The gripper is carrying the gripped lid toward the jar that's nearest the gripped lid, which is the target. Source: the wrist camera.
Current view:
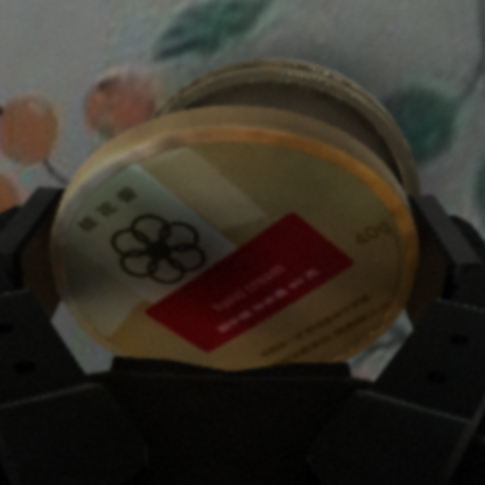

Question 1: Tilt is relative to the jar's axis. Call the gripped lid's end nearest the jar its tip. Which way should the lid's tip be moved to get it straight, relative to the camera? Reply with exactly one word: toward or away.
away
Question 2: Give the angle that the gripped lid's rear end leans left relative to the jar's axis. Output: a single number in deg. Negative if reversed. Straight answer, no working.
-6
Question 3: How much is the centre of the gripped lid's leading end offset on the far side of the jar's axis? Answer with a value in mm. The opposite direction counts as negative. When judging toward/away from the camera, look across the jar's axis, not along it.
1
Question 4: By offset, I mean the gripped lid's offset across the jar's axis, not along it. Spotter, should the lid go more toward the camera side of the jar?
Yes
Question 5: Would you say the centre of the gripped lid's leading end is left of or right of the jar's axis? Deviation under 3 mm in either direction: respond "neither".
left
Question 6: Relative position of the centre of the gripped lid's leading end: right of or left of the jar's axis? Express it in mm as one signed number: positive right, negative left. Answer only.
-6
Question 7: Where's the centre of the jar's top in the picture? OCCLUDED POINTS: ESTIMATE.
(269, 222)
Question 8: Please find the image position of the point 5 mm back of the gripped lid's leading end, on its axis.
(234, 275)
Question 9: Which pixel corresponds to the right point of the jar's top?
(418, 241)
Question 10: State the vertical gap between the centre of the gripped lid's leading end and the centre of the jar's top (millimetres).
20 mm
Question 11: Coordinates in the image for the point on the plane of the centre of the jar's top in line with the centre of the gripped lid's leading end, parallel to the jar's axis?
(241, 224)
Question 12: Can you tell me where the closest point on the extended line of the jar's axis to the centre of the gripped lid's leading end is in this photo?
(265, 257)
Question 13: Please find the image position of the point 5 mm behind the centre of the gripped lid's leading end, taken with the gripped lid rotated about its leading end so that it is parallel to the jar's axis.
(232, 268)
